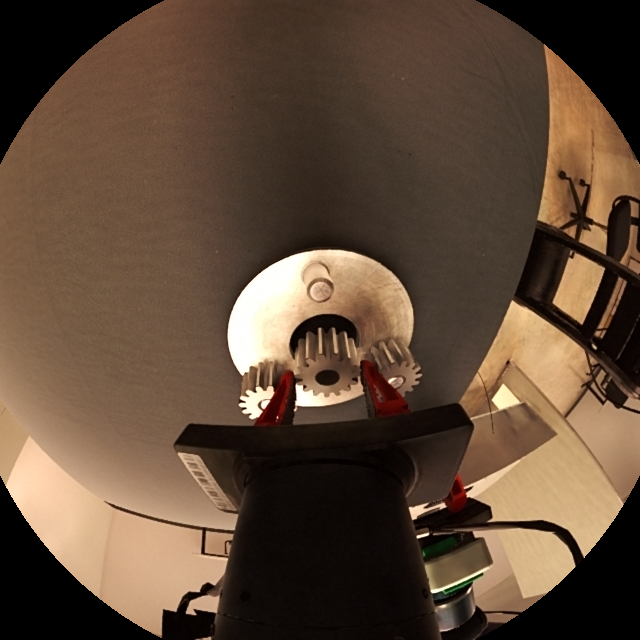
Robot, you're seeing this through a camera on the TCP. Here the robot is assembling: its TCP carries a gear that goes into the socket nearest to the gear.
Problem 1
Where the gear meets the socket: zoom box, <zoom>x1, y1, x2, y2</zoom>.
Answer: <zoom>230, 280, 370, 420</zoom>
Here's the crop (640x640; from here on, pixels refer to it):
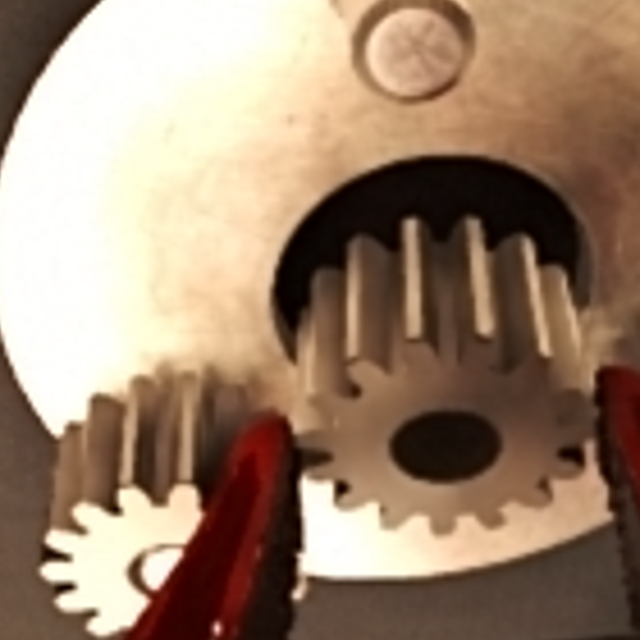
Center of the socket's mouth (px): (435, 296)
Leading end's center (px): (438, 323)
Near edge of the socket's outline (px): (401, 160)
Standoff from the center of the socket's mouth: 4.0 mm
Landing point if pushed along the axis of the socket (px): (434, 307)
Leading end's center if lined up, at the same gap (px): (438, 311)

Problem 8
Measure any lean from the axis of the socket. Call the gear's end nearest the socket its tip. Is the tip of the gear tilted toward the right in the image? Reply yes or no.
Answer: yes

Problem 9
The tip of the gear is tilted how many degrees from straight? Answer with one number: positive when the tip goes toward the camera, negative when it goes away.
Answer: +3°

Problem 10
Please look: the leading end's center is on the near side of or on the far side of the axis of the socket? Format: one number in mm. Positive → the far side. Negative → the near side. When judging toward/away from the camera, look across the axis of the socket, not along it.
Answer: 2.2

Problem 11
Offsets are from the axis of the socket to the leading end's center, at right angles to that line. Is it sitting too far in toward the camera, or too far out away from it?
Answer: Too far out away from it
